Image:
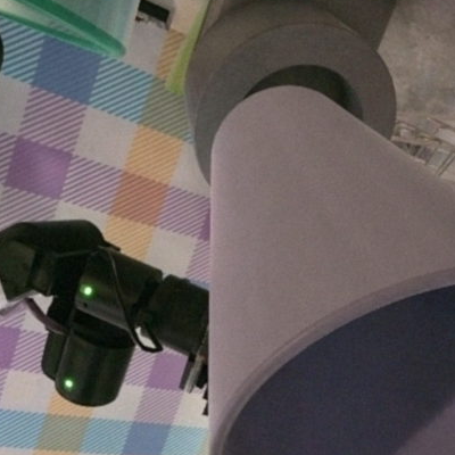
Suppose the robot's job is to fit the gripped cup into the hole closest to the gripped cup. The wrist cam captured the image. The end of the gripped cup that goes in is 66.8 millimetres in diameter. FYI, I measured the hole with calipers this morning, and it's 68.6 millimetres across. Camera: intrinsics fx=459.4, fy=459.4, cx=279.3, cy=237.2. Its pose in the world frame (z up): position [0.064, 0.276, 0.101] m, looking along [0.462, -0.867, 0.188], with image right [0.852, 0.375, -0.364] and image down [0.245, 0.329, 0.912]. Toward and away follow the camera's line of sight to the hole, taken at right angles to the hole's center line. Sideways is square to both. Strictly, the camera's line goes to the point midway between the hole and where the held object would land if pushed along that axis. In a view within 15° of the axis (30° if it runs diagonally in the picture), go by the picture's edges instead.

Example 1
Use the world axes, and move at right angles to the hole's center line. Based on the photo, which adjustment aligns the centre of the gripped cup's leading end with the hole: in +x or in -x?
+x
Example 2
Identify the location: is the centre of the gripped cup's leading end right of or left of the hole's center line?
left
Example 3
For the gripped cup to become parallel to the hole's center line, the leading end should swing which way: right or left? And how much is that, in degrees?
0°
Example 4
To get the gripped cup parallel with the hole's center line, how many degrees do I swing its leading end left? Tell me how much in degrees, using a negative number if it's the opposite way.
0
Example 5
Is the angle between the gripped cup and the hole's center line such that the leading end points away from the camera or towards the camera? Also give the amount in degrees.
away, 2°
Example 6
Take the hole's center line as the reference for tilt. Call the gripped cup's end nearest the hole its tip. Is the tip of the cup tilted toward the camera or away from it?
away
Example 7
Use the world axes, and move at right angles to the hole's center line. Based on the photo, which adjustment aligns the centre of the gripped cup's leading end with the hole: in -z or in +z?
-z
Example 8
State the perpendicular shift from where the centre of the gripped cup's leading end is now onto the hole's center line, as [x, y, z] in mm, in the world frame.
[18.5, 0.4, -1.2]
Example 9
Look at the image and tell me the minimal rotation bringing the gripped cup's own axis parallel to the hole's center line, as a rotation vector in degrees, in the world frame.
[1, 1, -2]
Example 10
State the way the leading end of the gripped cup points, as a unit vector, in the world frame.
[0.03, -0.95, -0.31]
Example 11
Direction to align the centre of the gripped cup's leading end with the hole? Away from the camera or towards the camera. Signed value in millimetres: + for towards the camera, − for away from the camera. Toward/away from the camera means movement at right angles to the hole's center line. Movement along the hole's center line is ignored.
-14.6
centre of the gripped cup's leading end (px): (282, 155)
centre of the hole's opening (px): (298, 134)
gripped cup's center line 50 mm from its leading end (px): (314, 220)
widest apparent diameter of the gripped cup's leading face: 143 px
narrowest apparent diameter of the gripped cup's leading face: 125 px
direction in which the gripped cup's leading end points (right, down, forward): [-0.22, -0.59, 0.78]
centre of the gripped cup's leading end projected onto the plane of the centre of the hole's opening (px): (265, 122)
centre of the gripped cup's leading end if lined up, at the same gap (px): (318, 166)
